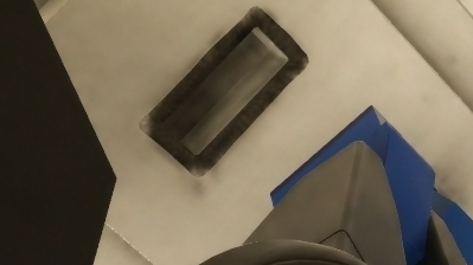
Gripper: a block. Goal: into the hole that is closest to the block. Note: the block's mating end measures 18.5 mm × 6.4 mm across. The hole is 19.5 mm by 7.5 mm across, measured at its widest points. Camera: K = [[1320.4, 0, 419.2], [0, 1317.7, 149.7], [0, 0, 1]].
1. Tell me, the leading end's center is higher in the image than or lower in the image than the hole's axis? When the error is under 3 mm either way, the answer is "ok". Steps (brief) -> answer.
Leading end at (335, 164), hole at (227, 91)
Gap along the axis ≈ 17.2 mm
Pushed straight in, it lands at (295, 137)
Its miss has a component of 51.3 px toward the bottom of the picture
Scale that way ≈ 6.74 px/mm
Offset = 51.3 / 6.74 = 7.6 mm
Answer: lower

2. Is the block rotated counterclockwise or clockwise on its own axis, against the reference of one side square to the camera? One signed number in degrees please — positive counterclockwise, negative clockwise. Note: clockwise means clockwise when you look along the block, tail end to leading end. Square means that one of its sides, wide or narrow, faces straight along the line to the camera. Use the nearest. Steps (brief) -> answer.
Across its leading end, its midline runs from (285, 207) to (386, 119)
Square to the camera, that would run from (271, 187) to (399, 141)
So it's rolled about 24° counterclockwise
Answer: +24

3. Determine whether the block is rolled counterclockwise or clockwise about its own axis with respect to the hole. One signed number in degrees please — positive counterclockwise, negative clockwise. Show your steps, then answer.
Across its leading end, its midline runs from (285, 207) to (386, 119)
Matched to the hole, that would run from (284, 207) to (387, 120)
So it's rolled about 1° counterclockwise
Answer: +1

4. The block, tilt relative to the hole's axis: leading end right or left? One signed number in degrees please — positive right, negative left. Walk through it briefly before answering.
Leading end at (335, 164)
10 mm back along its center line: (347, 197)
If it were straight, that would be at (362, 182)
The difference has a component of 14.1 px left
At about 7.32 px/mm, that's 14.1 / 7.32 = 1.9 mm
Its tail end leans asin(1.9 / 10) = 11° that way, so its leading end points right
Answer: +11

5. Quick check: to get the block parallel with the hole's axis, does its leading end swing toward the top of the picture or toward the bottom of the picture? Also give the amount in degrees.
down, 11°

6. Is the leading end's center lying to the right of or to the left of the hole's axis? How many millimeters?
right, 9.9 mm
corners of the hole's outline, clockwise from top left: (256, 24), (291, 60), (198, 158), (161, 123)
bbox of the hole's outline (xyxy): [161, 24, 291, 158]
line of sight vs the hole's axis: 19°
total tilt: 16°
